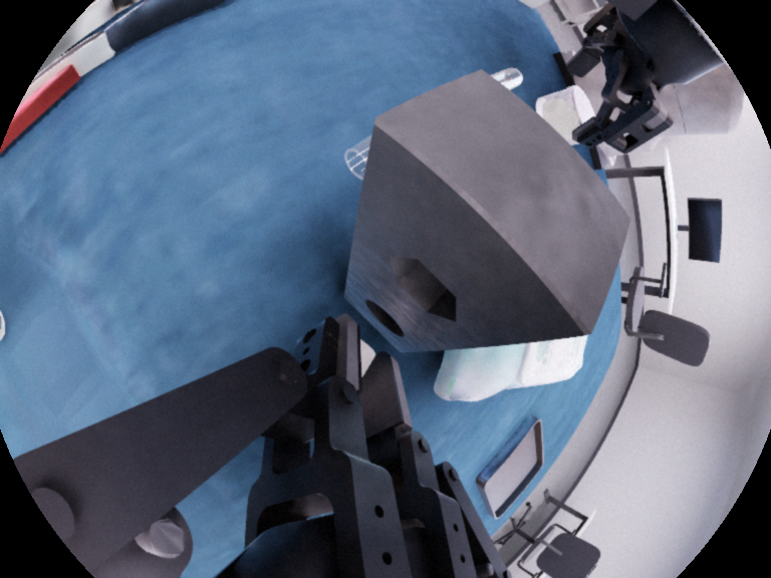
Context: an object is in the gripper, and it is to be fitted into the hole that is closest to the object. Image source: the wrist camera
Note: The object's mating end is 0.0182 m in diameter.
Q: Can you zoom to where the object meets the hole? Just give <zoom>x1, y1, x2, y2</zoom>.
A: <zoom>330, 290, 440, 400</zoom>
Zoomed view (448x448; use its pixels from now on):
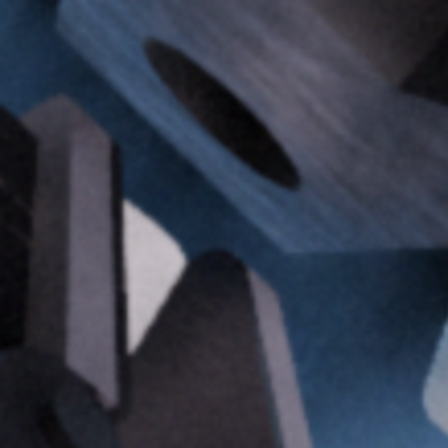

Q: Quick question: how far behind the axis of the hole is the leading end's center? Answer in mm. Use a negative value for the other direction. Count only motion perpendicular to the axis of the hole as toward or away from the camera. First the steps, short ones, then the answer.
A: Leading end at (122, 216), hole at (220, 115)
Gap along the axis ≈ 13.4 mm
Pushed straight in, it lands at (215, 122)
Its miss has a component of 8.8 px away from the viewer
Scale that way ≈ 2.04 px/mm
Offset = 8.8 / 2.04 = 4.3 mm
=> 4.3

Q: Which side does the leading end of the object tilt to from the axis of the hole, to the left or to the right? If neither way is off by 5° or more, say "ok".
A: left

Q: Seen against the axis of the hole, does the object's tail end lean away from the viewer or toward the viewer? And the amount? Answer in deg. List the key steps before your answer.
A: If it were straight, the object would be seen about 85° from end-on
It's seen about 79° from end-on
Its tail end leans 85 - 79 = 6° toward the viewer, so its leading end points away from the viewer
=> 6° toward

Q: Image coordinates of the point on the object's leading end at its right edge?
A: (187, 263)

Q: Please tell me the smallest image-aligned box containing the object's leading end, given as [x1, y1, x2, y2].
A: [57, 166, 188, 264]

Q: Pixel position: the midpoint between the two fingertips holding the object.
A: (94, 287)

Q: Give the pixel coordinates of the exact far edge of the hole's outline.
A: (206, 130)

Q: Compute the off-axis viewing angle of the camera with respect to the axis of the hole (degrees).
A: 78

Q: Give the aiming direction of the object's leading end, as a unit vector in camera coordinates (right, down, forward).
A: [0.56, -0.73, 0.39]

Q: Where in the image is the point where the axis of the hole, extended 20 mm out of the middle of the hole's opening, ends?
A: (76, 262)
